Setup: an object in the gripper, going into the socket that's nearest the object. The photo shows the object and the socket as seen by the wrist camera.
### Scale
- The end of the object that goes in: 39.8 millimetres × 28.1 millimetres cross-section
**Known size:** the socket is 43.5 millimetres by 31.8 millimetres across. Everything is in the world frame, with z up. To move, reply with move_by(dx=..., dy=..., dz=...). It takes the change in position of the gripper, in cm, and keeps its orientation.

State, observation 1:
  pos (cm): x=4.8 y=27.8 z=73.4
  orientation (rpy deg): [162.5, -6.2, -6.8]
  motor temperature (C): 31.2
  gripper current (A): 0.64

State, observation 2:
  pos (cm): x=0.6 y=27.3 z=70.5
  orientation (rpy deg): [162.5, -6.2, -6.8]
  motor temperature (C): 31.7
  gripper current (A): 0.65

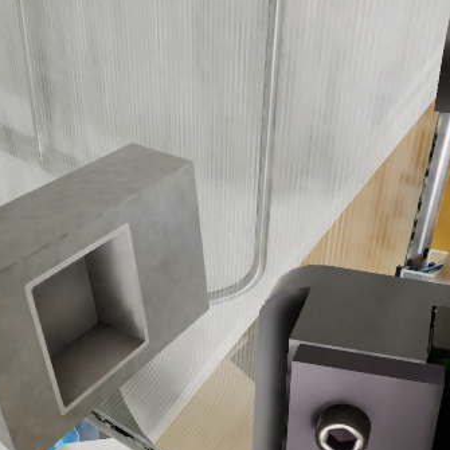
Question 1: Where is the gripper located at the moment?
x=0.6 y=27.3 z=70.5
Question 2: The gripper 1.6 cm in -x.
move_by(dx=-1.6, dy=0.0, dz=0.0)
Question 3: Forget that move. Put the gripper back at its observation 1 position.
move_by(dx=4.2, dy=0.5, dz=2.9)
